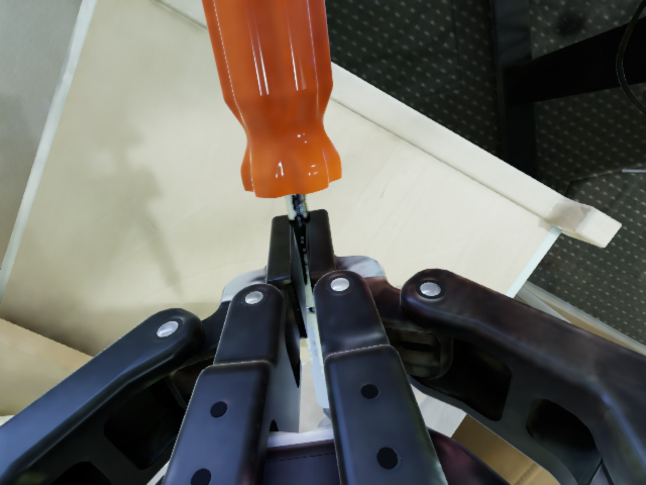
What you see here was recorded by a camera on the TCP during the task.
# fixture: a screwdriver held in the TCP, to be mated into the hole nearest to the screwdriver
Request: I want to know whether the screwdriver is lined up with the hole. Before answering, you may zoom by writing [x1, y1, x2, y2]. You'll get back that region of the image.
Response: [270, 375, 380, 485]
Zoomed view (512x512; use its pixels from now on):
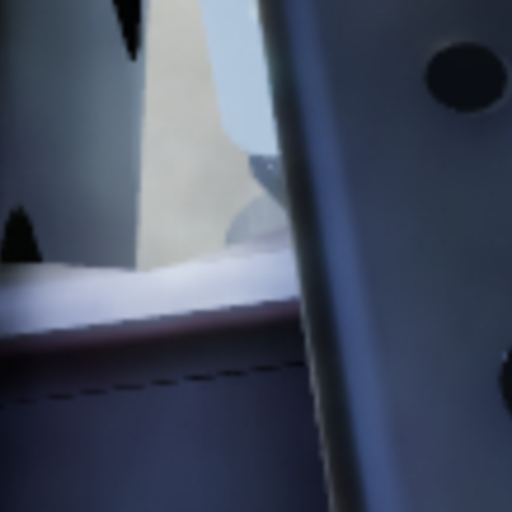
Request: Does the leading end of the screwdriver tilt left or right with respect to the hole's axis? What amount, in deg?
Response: 0°
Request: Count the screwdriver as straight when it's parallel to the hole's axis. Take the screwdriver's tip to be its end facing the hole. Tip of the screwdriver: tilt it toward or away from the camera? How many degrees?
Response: Toward, 10°
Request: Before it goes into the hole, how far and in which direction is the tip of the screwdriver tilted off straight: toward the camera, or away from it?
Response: 10° away from the camera
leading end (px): (291, 210)
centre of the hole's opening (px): (297, 239)
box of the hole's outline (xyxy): [223, 183, 370, 298]
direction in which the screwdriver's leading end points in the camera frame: [0.12, 0.89, 0.43]
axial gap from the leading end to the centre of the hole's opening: 4.2 mm
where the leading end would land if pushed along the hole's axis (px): (297, 247)
